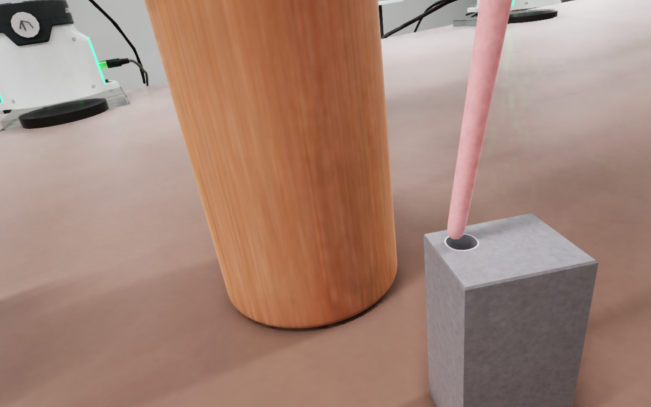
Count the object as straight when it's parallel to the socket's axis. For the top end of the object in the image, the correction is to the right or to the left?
left
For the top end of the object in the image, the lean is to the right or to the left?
right
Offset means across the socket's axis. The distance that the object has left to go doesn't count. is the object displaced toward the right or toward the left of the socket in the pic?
toward the left
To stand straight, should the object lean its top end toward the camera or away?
away
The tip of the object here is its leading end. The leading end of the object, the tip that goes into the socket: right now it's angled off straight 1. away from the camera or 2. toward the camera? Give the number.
1
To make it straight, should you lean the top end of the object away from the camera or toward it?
away
